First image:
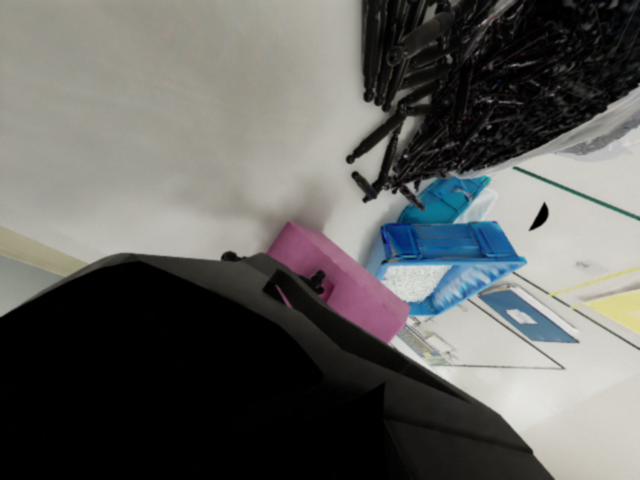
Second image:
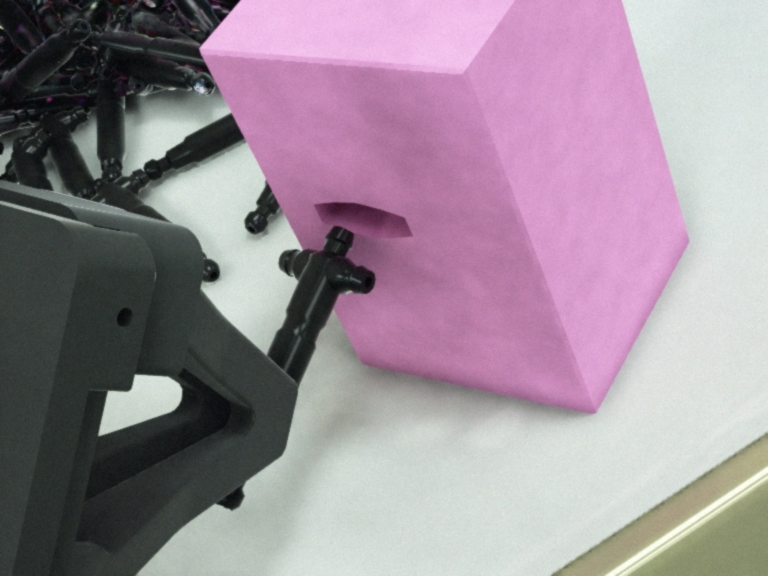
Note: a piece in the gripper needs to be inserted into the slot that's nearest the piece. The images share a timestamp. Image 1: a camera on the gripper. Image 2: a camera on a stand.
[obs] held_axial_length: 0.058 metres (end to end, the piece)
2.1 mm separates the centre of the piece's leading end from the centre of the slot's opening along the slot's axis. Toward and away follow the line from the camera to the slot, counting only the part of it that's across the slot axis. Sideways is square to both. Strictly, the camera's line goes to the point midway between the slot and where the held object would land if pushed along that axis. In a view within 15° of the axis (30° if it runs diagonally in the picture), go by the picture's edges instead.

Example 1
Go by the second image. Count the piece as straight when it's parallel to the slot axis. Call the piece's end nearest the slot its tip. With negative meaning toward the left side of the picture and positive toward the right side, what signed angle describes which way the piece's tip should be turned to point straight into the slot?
+12°
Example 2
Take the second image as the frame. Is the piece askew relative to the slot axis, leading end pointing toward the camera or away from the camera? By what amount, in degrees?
Toward, 18 deg
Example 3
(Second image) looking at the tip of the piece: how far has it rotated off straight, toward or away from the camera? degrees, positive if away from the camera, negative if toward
-18°
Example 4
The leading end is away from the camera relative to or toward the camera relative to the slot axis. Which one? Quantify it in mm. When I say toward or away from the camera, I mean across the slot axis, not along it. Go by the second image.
Away, 3.8 mm
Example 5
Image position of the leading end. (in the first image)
[320, 290]
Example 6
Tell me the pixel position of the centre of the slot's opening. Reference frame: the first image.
[320, 297]
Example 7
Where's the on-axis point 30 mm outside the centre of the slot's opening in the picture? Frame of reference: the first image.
[290, 305]
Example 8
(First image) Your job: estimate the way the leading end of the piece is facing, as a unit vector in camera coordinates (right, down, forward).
[0.62, 0.38, 0.68]
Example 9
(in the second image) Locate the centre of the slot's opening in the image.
[362, 220]
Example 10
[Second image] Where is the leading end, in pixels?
[343, 230]
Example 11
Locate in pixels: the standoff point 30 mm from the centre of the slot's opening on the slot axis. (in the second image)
[282, 332]
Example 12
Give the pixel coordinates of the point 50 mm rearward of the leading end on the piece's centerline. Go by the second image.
[240, 467]
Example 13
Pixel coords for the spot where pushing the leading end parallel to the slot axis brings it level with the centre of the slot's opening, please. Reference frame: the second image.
[349, 223]
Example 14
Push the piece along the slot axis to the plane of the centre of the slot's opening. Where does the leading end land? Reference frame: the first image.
[322, 290]
